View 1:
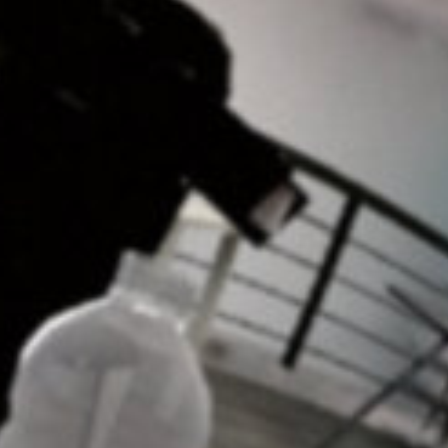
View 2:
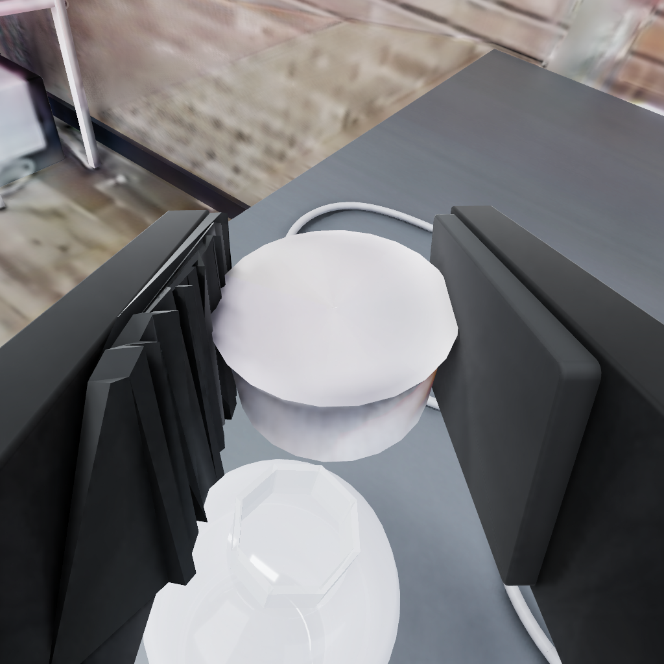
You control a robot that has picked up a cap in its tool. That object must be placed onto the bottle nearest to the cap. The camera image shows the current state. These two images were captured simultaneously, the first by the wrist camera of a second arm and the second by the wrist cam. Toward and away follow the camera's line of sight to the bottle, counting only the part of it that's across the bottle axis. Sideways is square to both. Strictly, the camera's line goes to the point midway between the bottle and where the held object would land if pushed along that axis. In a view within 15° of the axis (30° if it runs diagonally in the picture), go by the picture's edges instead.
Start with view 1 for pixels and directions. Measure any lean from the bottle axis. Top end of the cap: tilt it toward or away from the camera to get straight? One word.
toward

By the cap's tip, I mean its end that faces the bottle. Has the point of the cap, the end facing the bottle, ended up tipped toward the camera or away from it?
Toward the camera

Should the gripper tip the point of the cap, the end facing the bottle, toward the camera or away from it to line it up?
Away from it

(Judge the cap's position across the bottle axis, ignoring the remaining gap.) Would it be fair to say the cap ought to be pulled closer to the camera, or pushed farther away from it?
pushed

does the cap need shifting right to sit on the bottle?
no

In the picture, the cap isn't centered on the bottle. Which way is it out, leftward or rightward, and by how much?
Rightward, 13.3 mm

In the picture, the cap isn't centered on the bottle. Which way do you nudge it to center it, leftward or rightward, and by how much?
Leftward, 13.3 mm

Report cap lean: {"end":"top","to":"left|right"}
{"end":"top","to":"right"}

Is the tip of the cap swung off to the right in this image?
No.

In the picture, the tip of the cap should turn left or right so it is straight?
right
